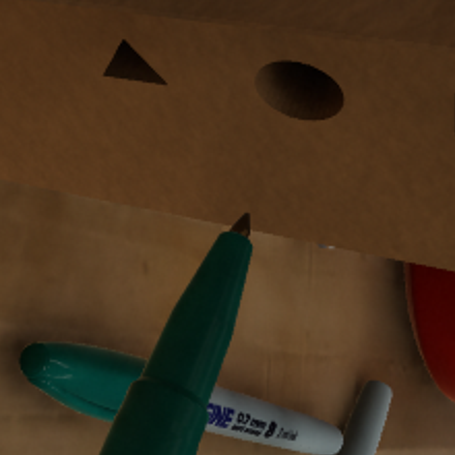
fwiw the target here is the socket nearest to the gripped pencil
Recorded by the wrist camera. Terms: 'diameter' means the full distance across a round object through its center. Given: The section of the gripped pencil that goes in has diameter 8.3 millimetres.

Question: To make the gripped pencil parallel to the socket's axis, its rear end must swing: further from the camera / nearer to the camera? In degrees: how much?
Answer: Nearer, 6°

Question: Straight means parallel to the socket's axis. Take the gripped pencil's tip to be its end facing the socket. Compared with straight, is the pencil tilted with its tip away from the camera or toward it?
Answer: It's tilted with its tip toward the camera.

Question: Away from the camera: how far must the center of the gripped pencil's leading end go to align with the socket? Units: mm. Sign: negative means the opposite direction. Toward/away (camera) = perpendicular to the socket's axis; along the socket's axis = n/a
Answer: 2
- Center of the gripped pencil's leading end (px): [247, 213]
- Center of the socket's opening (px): [298, 91]
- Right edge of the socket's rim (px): [342, 107]
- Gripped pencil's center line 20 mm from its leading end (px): [175, 387]
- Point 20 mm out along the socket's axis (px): [243, 236]
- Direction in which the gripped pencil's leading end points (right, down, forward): [0.43, -0.82, 0.38]

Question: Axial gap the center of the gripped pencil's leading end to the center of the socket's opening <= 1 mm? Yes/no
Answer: No
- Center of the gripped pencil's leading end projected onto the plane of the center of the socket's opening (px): [299, 78]
